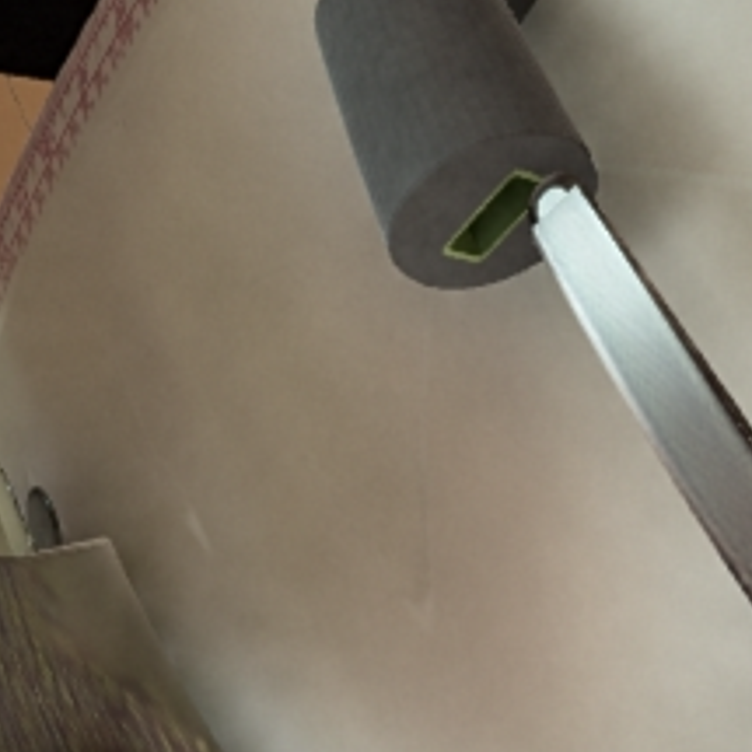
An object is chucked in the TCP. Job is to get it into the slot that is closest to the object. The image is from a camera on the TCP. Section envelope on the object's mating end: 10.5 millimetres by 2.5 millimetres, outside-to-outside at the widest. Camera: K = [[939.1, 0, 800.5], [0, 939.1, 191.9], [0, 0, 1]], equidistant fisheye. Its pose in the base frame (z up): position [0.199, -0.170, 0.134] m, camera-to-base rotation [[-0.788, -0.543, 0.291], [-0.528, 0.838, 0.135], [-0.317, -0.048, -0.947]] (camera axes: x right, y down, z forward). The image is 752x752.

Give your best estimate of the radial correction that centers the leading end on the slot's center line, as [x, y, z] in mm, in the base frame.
[2.3, 8.2, -0.1]
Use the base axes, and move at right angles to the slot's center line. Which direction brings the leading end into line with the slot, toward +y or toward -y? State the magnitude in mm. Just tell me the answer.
+y, 8.2 mm
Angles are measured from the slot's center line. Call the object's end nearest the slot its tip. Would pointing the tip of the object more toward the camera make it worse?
Yes
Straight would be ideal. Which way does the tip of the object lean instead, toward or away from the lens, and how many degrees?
Toward the lens, 8°
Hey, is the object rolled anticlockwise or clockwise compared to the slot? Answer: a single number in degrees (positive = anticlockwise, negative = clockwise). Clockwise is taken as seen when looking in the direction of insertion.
-2
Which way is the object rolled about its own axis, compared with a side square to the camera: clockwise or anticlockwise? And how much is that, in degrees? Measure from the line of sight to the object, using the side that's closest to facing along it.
Anticlockwise, 25°
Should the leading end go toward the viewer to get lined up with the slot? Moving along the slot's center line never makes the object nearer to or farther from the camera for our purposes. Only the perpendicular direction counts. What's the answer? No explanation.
No
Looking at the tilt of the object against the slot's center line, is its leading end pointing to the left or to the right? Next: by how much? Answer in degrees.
Left, 4°
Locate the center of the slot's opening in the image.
x=496, y=217
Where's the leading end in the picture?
x=541, y=181
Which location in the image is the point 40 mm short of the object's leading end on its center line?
x=712, y=448
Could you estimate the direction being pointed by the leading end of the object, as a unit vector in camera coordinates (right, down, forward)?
[-0.57, -0.76, 0.32]
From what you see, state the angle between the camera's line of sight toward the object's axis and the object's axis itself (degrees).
62°
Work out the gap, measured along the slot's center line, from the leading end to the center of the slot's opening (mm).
1.3 mm
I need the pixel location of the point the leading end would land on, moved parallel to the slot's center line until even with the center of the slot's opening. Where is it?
x=537, y=174
